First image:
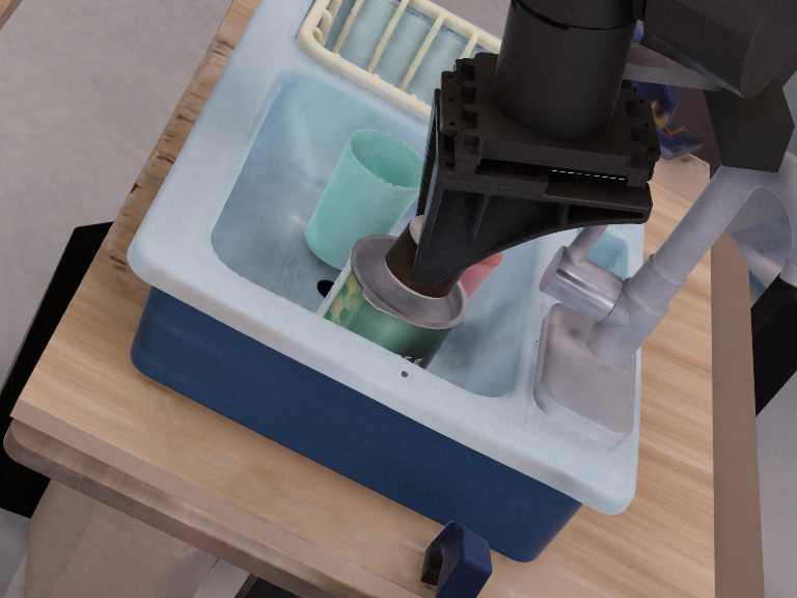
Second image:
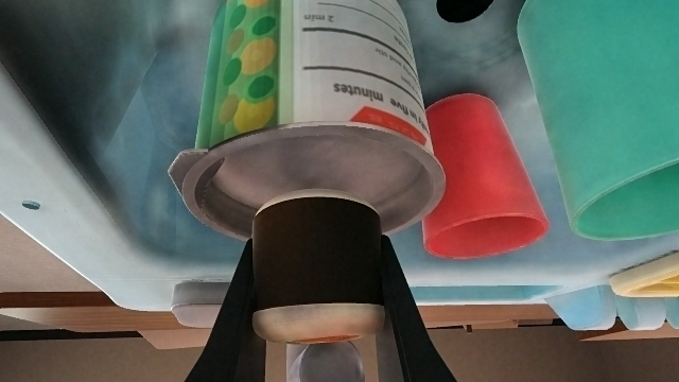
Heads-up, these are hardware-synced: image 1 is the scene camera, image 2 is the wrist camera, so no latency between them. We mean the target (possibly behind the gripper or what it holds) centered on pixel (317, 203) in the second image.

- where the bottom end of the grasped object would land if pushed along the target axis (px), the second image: [317, 206]
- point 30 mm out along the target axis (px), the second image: [321, 321]
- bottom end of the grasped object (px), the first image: [413, 280]
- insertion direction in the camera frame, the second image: [-0.06, -0.88, 0.47]
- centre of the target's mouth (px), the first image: [410, 279]
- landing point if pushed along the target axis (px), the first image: [412, 281]
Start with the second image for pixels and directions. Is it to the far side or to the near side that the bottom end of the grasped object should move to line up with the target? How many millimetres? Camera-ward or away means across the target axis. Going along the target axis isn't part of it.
near side, 1.7 mm
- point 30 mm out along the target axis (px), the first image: [437, 237]
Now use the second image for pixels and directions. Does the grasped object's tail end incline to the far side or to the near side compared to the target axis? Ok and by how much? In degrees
far side, 3.5°
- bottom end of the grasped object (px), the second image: [317, 209]
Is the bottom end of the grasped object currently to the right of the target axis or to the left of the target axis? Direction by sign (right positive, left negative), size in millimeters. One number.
-0.1
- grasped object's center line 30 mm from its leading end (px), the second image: [321, 328]
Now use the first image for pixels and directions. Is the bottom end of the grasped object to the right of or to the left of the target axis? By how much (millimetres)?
right, 1.6 mm
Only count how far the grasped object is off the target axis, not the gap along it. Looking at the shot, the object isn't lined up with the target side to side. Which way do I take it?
Left
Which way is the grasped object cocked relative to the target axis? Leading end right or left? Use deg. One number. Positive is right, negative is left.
-3.3
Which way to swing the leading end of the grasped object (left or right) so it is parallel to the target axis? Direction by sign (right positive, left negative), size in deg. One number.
3.3
